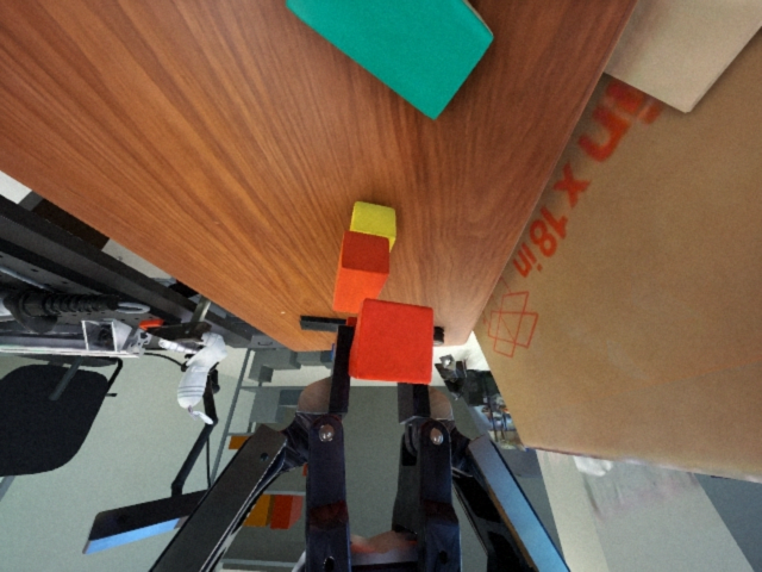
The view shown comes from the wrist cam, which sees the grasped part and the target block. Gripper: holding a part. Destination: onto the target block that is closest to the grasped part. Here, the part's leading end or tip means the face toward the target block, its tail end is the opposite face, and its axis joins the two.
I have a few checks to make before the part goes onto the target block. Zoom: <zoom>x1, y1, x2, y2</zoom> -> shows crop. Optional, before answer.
<zoom>250, 100, 570, 420</zoom>
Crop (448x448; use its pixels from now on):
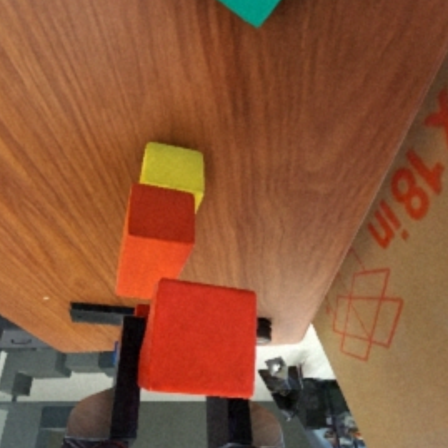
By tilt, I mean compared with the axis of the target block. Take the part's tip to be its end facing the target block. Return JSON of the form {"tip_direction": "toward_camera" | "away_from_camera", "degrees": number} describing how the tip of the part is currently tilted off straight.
{"tip_direction": "toward_camera", "degrees": 14}
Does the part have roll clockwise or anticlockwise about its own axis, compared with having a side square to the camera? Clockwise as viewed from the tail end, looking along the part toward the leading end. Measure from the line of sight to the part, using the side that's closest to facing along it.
Clockwise
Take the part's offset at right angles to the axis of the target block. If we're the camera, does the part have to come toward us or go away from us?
away from us
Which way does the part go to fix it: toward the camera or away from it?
Away from the camera, 34 mm.
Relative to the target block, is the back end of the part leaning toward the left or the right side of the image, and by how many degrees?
Toward the left side, 3 degrees
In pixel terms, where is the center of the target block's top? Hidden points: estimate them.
x=150, y=274
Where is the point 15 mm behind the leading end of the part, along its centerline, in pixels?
x=180, y=342
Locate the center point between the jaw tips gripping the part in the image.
x=178, y=331
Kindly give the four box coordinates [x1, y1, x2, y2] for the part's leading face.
[134, 275, 258, 314]
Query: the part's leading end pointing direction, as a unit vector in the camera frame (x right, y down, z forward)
[0.08, -0.95, 0.29]
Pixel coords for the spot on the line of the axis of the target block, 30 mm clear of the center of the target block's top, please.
x=146, y=335
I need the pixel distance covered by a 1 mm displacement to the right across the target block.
2.1
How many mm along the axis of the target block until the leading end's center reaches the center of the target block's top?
28 mm
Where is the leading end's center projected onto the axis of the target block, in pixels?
x=146, y=330
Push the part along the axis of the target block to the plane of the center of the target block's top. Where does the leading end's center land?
x=185, y=235
